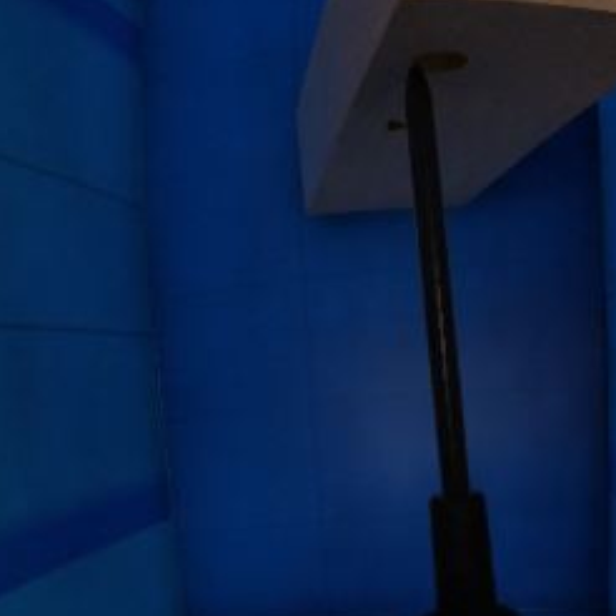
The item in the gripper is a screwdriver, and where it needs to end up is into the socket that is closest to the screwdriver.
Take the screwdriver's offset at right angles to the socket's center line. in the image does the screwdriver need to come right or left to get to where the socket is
right
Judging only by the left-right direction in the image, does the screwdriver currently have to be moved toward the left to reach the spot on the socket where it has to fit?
No
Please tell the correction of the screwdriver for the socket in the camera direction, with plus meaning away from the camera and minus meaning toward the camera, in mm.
+4.0 mm
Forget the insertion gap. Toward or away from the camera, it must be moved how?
Away from the camera
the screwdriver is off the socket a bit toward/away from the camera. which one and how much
toward, 4.0 mm
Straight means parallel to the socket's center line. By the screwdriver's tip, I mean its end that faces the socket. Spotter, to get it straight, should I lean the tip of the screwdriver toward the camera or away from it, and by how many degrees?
Away from the camera, 2°
